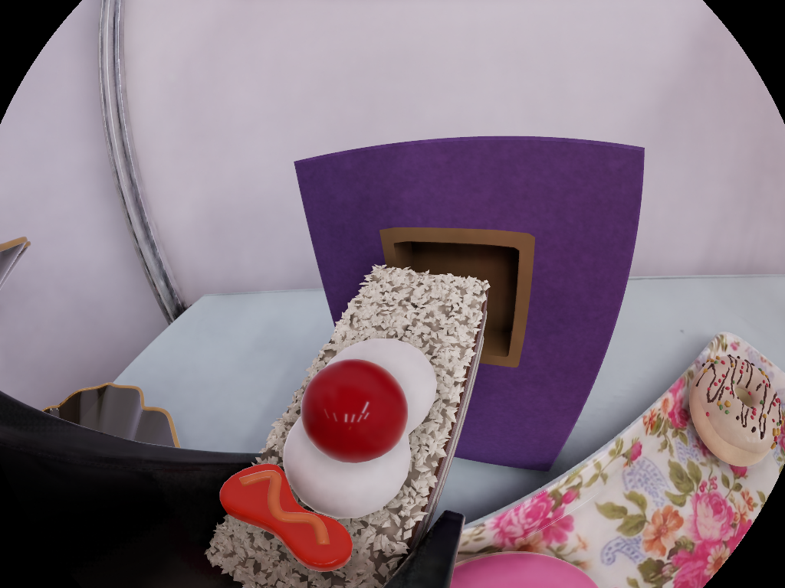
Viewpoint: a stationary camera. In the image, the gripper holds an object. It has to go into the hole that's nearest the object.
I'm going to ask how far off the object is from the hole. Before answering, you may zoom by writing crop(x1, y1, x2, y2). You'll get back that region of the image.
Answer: crop(160, 128, 620, 588)
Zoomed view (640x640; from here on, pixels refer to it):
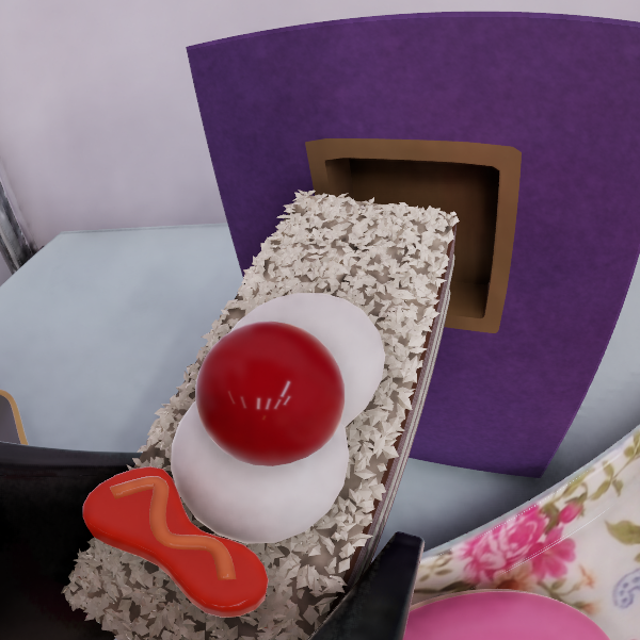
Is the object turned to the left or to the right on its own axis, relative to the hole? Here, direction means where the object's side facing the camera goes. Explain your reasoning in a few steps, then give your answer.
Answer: Across its leading end, its midline runs from (310, 246) to (453, 270)
Matched to the hole, that would run from (311, 249) to (454, 266)
So it's rolled about 4° to the right
Final answer: Right
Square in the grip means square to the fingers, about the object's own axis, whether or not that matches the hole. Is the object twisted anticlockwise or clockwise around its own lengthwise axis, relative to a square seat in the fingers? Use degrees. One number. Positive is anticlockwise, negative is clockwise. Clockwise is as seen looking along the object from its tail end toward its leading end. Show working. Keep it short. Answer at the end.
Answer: Across its leading end, its midline runs from (310, 246) to (453, 270)
Square in the fingers, that would run from (311, 251) to (454, 265)
So it's rolled about 6° clockwise
Final answer: -6
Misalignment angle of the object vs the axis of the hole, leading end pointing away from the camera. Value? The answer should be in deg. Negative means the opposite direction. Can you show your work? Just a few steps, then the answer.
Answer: If it were straight, the object would be seen about 38° from end-on
It's seen about 49° from end-on
Its tail end leans 49 - 38 = 11° further from the camera, so its leading end points nearer to the camera
Final answer: -11
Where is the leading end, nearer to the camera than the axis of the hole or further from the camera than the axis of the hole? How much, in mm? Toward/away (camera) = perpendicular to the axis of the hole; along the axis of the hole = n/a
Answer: 2.1 mm further
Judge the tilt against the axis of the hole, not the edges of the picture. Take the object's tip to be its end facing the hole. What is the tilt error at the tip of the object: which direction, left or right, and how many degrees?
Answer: Left, 5°
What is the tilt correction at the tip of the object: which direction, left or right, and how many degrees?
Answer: Right, 5°
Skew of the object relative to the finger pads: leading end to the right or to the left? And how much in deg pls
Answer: 1 degree left
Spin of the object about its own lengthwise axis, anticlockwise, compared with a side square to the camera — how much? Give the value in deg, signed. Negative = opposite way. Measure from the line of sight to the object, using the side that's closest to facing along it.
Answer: 17
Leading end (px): (379, 257)
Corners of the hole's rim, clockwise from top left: (324, 157), (500, 164), (485, 319), (344, 299)
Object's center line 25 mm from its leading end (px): (334, 371)
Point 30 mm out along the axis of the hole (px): (363, 351)
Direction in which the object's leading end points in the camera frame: [0.36, -0.67, 0.65]
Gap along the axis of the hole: 6.0 mm
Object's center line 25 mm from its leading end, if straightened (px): (329, 351)
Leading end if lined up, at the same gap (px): (404, 259)
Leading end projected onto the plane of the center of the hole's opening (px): (387, 241)
